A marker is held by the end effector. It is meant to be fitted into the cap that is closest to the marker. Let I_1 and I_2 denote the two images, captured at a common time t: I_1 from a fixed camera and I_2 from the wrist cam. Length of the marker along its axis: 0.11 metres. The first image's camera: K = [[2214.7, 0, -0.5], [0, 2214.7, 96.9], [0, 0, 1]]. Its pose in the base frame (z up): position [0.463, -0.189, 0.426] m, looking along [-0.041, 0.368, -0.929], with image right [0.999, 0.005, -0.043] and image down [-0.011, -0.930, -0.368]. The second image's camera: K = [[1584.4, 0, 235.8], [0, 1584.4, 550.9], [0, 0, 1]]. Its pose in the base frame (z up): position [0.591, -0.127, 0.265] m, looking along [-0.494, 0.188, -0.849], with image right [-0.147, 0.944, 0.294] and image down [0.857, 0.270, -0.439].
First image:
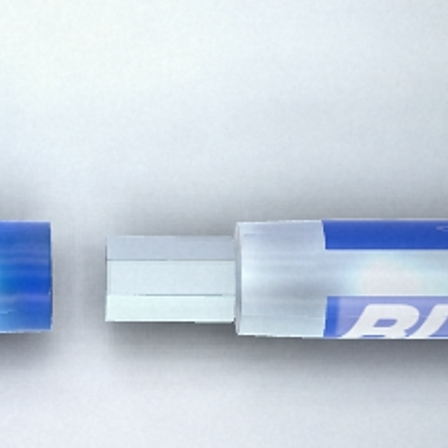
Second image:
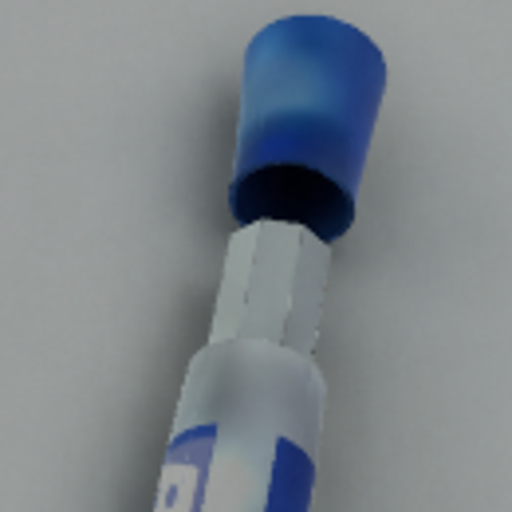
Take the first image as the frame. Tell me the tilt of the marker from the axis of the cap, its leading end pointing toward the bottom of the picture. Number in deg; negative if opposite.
0
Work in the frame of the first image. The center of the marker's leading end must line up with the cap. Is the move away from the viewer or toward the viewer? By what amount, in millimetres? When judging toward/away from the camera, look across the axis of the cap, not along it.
toward, 0.1 mm
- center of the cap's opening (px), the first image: [50, 276]
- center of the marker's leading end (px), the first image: [105, 278]
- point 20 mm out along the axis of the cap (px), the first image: [190, 275]
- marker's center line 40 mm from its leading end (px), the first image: [385, 279]
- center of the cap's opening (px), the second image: [291, 205]
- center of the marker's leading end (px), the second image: [279, 255]
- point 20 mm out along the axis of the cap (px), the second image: [269, 334]
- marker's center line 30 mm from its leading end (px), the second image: [241, 461]
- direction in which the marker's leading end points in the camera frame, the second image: [0.16, -0.86, 0.49]
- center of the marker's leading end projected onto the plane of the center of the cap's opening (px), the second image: [288, 206]
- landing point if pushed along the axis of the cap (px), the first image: [50, 279]
